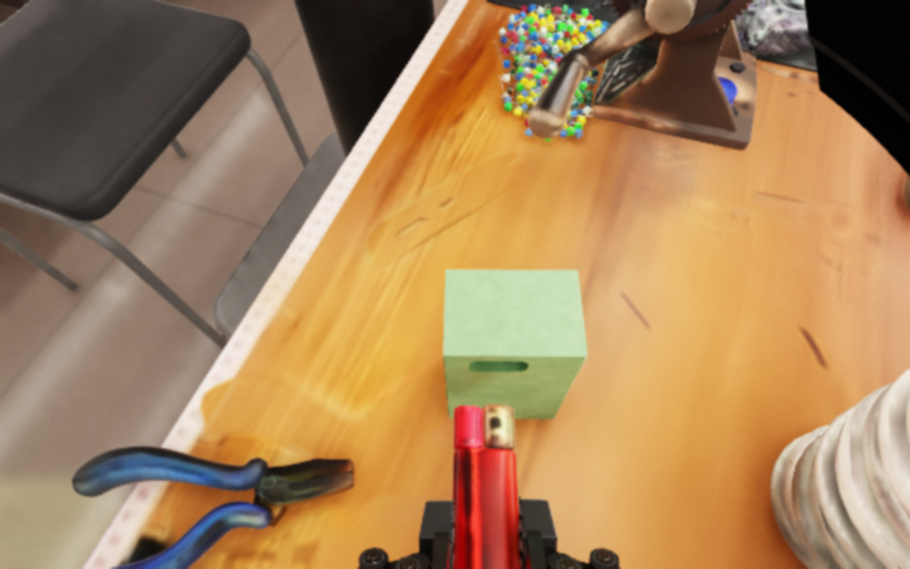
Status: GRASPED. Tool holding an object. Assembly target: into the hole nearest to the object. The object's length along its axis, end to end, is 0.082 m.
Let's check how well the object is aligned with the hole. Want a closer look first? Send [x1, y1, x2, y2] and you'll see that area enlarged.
[310, 259, 620, 569]
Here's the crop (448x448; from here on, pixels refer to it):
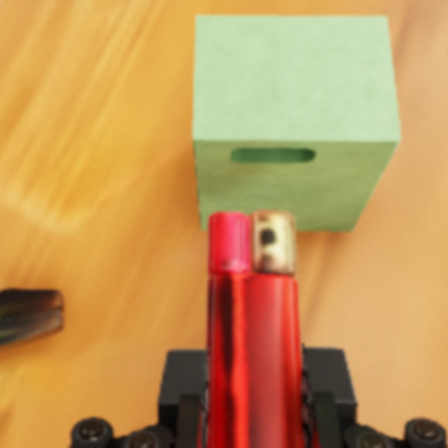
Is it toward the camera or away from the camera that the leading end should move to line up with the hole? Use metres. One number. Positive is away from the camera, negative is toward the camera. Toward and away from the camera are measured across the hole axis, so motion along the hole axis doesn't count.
0.002
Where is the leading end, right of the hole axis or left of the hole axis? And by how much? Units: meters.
Left, 0.006 m
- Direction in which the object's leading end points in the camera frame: [0.02, -0.82, 0.58]
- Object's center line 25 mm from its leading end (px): (252, 318)
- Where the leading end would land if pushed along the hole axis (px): (250, 153)
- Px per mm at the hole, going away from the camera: 1.4
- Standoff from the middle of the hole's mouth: 0.016 m
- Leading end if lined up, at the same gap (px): (274, 216)
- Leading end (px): (251, 214)
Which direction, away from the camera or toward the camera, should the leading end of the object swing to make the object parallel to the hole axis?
Toward
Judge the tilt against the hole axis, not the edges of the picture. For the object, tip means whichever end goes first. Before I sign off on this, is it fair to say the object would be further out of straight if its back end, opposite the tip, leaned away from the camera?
No
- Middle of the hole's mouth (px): (272, 155)
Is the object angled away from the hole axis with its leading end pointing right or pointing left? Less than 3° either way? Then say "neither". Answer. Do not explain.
neither
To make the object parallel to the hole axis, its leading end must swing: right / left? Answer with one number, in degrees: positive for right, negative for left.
0
